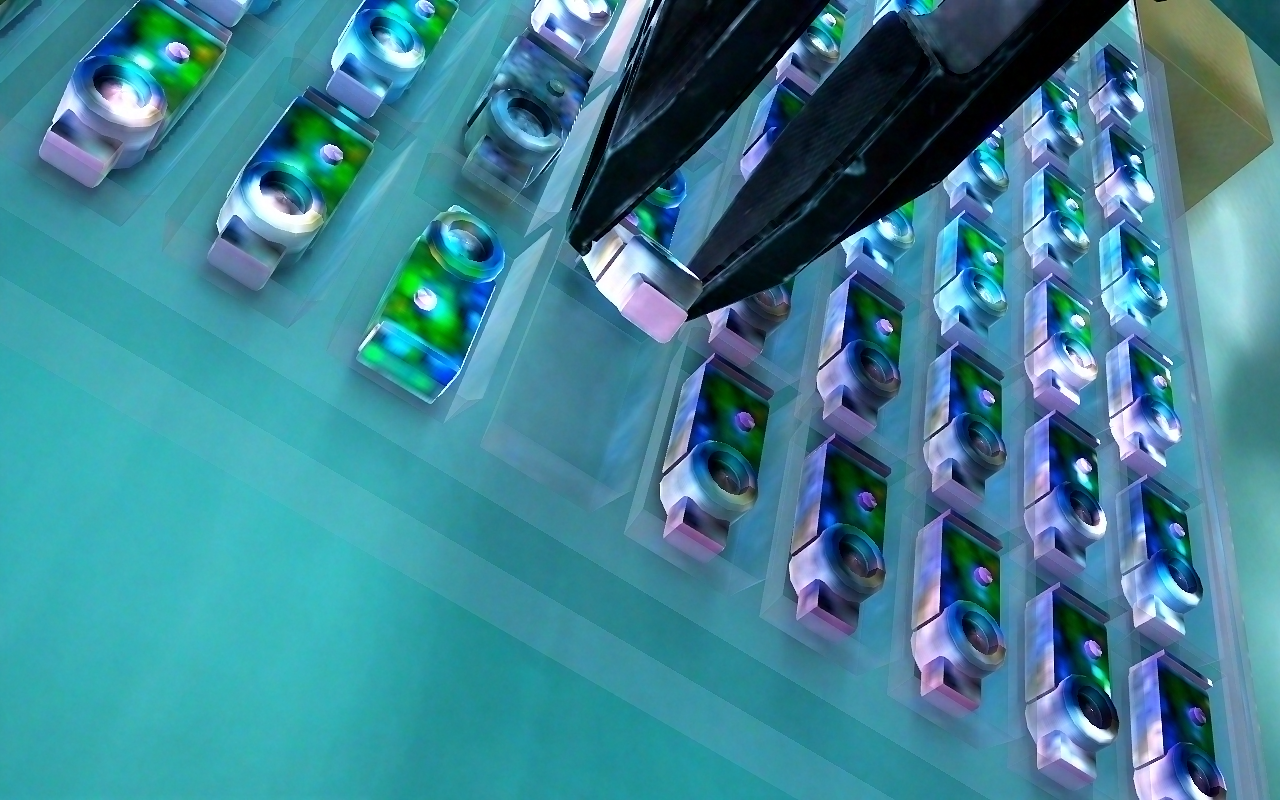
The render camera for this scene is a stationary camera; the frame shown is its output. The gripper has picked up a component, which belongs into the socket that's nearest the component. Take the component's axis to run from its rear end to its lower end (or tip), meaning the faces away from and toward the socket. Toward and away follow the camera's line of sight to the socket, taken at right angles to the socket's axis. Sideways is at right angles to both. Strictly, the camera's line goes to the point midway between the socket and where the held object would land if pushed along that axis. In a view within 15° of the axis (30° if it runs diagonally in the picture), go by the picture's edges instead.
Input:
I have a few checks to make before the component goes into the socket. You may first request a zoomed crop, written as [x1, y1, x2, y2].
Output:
[260, 110, 830, 680]
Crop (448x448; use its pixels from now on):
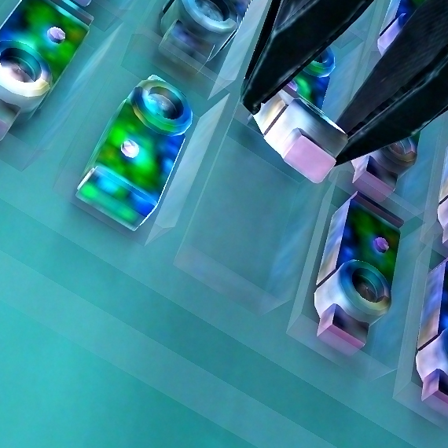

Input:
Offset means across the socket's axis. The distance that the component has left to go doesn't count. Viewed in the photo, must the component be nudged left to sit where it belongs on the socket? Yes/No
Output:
No

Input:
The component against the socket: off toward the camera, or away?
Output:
away

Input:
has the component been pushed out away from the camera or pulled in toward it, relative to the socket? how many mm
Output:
pushed out away from the camera, 1 mm

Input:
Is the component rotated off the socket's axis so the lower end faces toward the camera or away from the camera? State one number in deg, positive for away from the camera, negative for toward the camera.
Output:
-30.9

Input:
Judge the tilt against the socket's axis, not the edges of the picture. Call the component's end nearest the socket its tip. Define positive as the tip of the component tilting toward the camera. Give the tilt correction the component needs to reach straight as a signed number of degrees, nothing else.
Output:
-30.9
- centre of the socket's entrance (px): (263, 196)
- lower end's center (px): (286, 149)
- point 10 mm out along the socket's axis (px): (293, 165)
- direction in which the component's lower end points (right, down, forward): [-0.61, 0.78, 0.16]
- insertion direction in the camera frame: [-0.55, 0.54, 0.64]
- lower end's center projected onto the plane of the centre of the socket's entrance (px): (255, 182)
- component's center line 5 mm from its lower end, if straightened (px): (301, 132)
